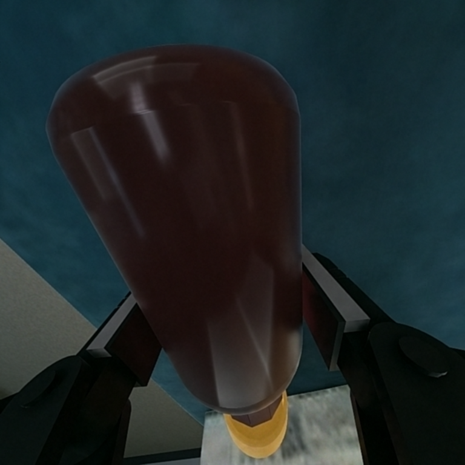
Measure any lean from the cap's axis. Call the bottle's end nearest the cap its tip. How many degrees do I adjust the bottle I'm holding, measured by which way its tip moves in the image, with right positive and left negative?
-3°
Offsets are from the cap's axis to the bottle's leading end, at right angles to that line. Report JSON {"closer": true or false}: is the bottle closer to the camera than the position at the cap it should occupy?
{"closer": true}
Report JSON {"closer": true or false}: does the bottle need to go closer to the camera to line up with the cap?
{"closer": false}
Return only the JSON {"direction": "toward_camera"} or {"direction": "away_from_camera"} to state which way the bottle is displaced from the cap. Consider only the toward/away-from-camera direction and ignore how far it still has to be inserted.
{"direction": "toward_camera"}
